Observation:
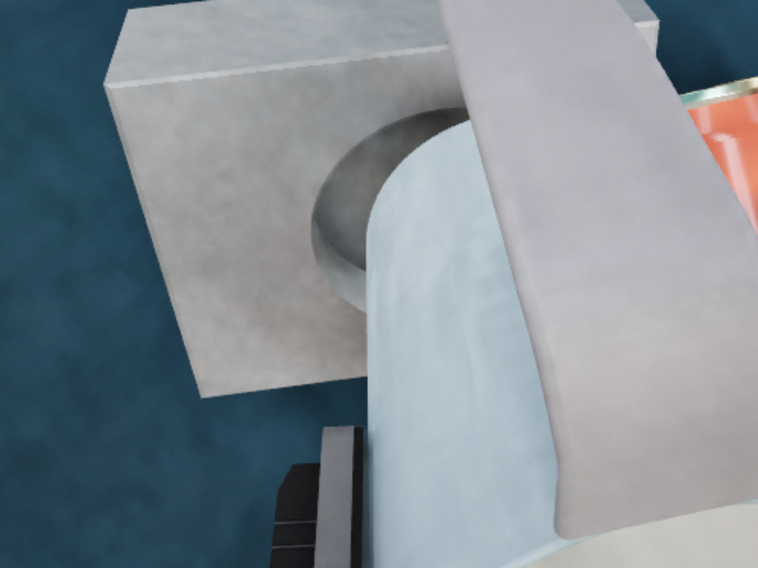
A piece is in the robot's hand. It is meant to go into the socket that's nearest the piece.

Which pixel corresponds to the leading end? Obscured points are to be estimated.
(502, 227)

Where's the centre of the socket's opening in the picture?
(449, 227)

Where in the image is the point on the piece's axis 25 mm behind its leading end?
(528, 299)

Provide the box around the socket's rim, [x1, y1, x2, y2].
[311, 108, 584, 327]

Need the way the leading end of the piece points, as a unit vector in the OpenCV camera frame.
[-0.13, -0.57, 0.81]

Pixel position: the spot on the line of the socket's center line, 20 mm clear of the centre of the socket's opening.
(462, 282)

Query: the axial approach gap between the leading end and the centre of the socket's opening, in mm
10

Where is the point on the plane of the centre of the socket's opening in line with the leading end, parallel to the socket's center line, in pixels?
(494, 202)

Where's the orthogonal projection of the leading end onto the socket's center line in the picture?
(455, 253)

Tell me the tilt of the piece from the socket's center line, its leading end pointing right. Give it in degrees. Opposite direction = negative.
-1

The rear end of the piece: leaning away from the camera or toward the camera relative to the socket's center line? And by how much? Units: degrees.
1° toward

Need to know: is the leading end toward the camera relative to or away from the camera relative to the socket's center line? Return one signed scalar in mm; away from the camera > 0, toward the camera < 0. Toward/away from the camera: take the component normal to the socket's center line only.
-4

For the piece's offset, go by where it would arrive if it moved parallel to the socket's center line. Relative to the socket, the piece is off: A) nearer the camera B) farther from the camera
A
